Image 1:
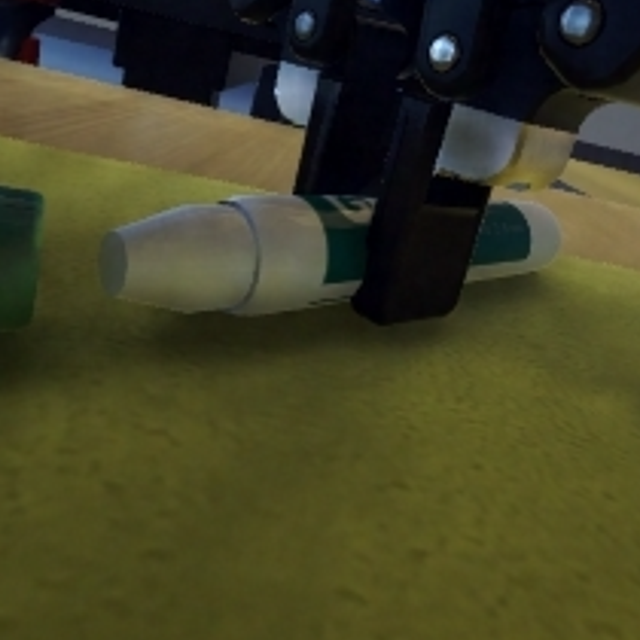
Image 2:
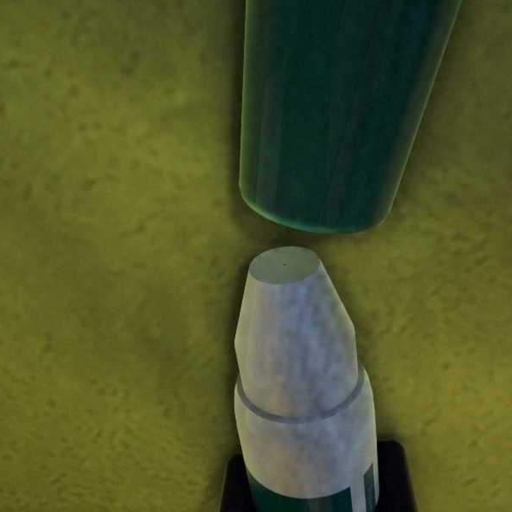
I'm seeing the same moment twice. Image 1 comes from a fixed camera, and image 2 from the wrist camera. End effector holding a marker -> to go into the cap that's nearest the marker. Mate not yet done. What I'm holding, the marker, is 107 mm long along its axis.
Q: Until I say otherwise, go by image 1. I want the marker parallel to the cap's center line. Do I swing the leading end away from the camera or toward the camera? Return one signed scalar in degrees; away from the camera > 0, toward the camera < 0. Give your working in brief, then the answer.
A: Leading end at (112, 263)
50 mm back along its center line: (382, 246)
If it were straight, that would be at (430, 271)
The difference has a component of 41.3 px away from the camera
At about 3.43 px/mm, that's 41.3 / 3.43 = 12.0 mm
Its back end leans asin(12.0 / 50) = 14° that way, so its leading end points toward the camera
=> 14
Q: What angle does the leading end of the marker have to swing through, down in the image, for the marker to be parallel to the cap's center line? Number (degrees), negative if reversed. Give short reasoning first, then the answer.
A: Leading end at (112, 263)
50 mm back along its center line: (382, 246)
If it were straight, that would be at (430, 271)
The difference has a component of 25.4 px up in the image
At about 5.75 px/mm, that's 25.4 / 5.75 = 4.4 mm
Its back end leans asin(4.4 / 50) = 5° that way, so its leading end points down in the image
=> -5
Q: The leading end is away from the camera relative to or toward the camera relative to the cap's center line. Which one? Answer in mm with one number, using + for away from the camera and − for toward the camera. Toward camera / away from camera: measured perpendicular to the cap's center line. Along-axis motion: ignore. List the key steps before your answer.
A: Image 1: leading end at (112, 263), cap at (34, 259)
Image 2: leading end at (284, 264), cap at (313, 198)
Let g be the gap along the axis, d the offset away from image 1's camera, and s the offset downward in image 1
s ≈ 0.2 mm
In image 1 it looks 8.3 mm out along the axis: 1.0 g - 0.07 d = 8.3
In image 2 it looks -1.9 mm across the axis (right is positive): 0.88 d - 0.48 s = -1.9
Solving: g = 8.2 mm, d = -2.0 mm
=> -2.0
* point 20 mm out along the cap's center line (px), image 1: (202, 264)
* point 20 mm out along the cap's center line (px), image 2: (286, 346)
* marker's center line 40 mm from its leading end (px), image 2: (316, 501)
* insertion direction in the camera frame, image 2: [0.12, -0.87, -0.48]
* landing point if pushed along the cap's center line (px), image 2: (295, 198)
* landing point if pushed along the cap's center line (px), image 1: (36, 261)
